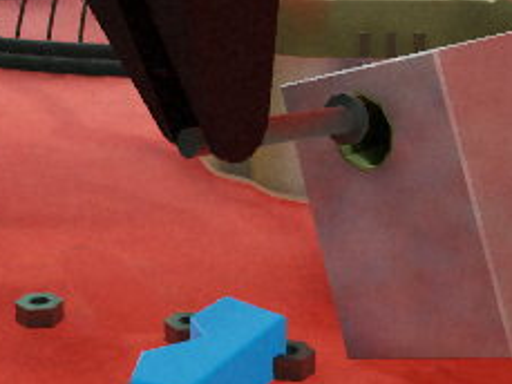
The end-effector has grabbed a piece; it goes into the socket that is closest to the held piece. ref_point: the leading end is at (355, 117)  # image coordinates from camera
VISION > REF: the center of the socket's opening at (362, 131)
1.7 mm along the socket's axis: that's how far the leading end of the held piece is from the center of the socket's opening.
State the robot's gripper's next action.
Tilt the piece's rear end 4 deg toward the bottom of the picture and 2 deg to the far side, pivoting on its leading end. Move the piece 2 mm toward the bottom of the picture and 1 mm to the far side. Then push it straight in.

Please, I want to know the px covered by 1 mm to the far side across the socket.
6.2

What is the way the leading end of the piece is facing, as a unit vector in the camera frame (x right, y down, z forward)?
[0.75, -0.02, 0.66]

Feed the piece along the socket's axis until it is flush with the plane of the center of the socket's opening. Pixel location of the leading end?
(363, 115)

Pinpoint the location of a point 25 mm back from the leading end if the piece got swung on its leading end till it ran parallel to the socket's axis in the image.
(210, 157)
